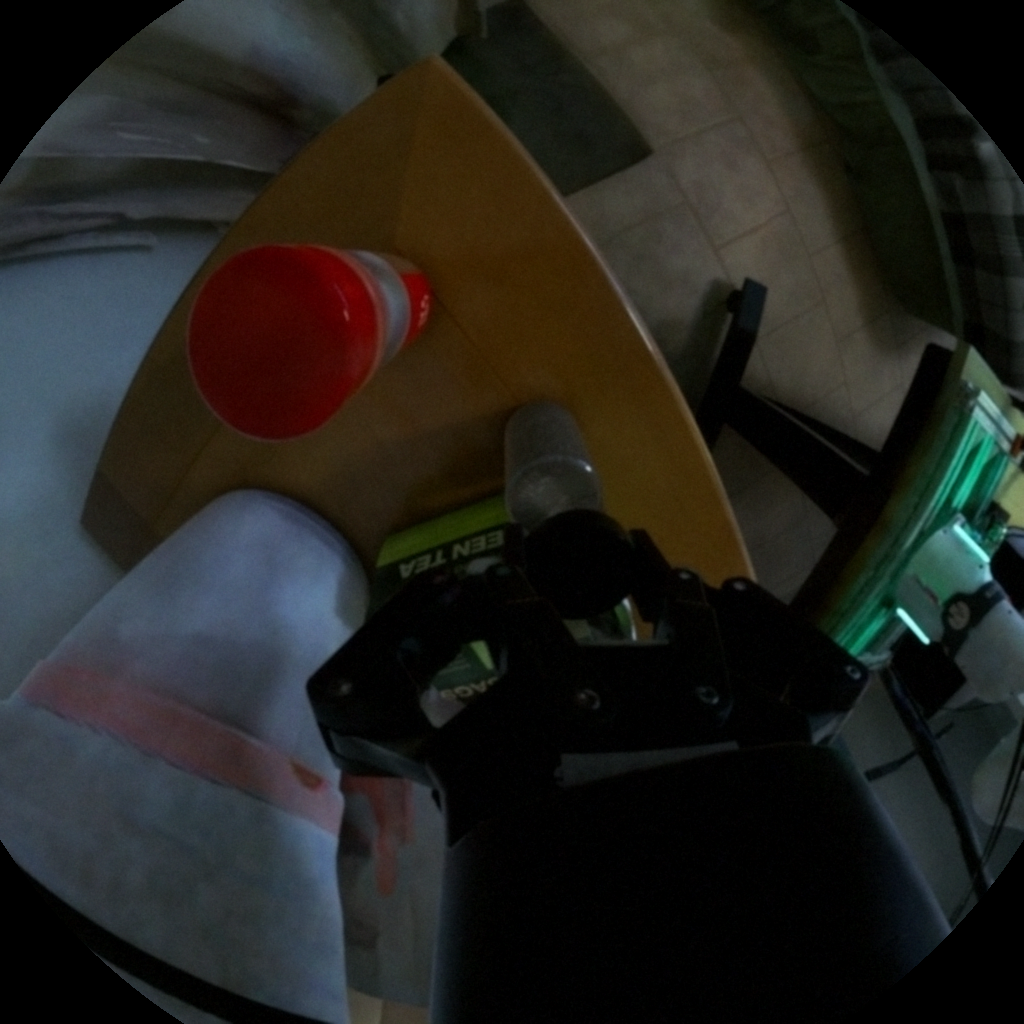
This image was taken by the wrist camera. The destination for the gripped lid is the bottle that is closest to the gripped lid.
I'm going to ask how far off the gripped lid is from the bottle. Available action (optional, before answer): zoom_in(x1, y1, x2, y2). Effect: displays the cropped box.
zoom_in(480, 420, 690, 630)
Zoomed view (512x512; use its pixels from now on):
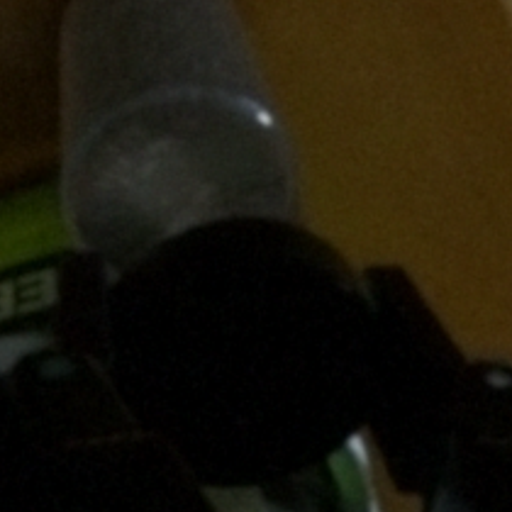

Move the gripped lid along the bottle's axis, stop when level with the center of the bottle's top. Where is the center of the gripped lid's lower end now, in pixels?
(216, 252)

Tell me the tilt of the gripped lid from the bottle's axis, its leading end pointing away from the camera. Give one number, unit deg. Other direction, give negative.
+3.8

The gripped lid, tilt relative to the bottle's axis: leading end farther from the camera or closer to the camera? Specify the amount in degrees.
Farther, 3.8 degrees

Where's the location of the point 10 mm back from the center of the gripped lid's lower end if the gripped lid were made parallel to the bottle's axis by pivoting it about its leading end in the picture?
(244, 379)

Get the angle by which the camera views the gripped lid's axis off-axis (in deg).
36.6 degrees

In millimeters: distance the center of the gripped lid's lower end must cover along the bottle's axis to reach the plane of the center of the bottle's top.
24.5 mm

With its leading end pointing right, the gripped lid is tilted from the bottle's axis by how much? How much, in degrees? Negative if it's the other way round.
+0.4

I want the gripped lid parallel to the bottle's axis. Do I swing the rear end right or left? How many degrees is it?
Right, 0.4 degrees

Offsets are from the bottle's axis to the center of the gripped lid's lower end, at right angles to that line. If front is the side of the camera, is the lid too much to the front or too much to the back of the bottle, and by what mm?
Too much to the back, 11.7 mm.

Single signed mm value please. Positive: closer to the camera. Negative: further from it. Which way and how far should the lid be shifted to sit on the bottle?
11.7

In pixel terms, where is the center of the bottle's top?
(184, 203)

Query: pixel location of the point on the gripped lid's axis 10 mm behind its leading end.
(243, 376)

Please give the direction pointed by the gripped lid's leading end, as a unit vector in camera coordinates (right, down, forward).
[0.01, -0.49, 0.87]

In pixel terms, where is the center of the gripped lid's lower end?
(235, 338)

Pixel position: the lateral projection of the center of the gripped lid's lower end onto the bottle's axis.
(201, 287)
